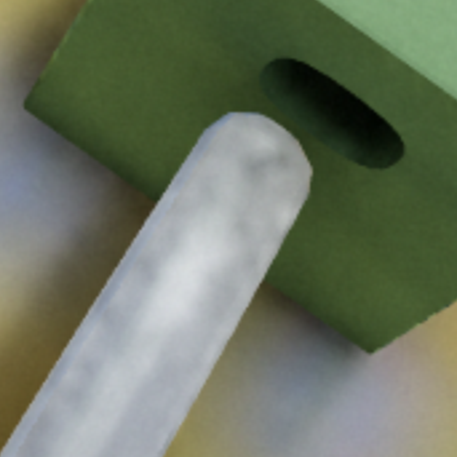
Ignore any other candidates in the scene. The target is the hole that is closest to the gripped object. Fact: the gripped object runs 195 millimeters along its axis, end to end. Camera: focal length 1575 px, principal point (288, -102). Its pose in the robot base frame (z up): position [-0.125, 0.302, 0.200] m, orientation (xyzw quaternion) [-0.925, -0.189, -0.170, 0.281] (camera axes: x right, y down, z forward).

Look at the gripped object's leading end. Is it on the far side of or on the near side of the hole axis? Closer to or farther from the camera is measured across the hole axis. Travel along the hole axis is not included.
far side
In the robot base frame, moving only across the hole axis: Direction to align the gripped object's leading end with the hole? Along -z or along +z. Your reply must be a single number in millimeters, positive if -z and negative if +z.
-4.1
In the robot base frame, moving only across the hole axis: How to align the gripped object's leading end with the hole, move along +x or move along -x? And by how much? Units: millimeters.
+x, 3.6 mm
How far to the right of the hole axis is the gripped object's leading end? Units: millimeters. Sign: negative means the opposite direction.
-4.4
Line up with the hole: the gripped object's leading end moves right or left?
right
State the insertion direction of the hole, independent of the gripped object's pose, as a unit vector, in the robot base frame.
[0.23, 0.97, 0.00]
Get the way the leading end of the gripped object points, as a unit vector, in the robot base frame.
[0.24, 0.97, 0.02]
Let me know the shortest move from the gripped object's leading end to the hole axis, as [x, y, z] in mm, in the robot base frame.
[3.6, -0.9, 4.1]
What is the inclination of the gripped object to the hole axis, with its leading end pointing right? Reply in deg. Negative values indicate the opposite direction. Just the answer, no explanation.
1
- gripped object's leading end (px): (278, 128)
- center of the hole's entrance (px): (331, 114)
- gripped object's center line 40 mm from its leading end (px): (94, 415)
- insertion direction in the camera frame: [0.45, -0.65, 0.62]
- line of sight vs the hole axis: 58°
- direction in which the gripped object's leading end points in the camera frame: [0.47, -0.65, 0.61]
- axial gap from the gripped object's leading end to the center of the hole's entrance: 3.3 mm
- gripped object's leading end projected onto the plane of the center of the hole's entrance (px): (291, 108)
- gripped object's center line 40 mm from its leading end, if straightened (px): (101, 417)
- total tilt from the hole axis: 1°
